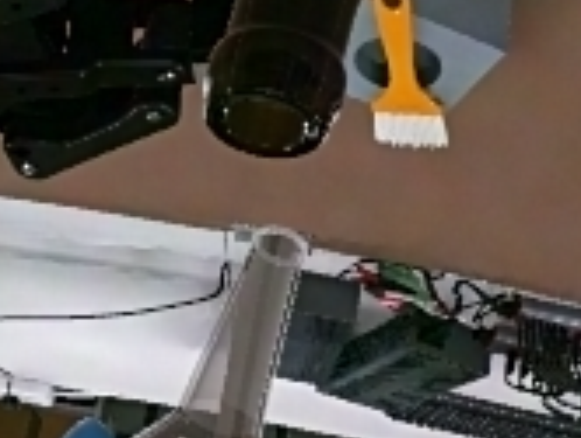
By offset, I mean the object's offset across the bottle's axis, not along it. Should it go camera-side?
No.

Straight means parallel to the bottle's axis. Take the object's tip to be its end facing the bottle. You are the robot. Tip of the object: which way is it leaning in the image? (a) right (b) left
a

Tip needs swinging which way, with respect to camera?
Toward the camera.

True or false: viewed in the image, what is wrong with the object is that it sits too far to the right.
True

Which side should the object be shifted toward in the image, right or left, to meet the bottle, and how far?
Left, 9.3 mm

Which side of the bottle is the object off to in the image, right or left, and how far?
Right, 9.3 mm
